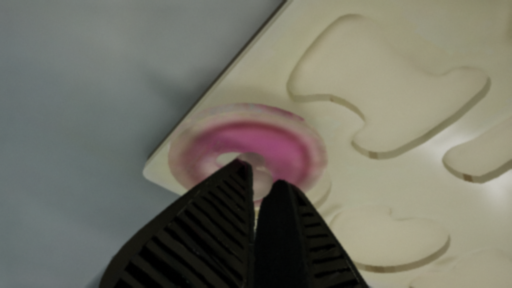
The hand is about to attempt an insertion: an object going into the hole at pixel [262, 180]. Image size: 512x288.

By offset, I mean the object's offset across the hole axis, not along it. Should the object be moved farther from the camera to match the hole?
Yes
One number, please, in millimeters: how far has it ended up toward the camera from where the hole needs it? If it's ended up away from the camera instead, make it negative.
+19.1 mm
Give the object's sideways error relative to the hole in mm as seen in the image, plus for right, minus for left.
-5.0 mm
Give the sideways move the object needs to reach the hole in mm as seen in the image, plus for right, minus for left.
+5.0 mm
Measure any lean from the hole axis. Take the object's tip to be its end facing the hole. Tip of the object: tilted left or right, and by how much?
Left by 10°
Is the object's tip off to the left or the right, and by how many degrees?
The left, 10°
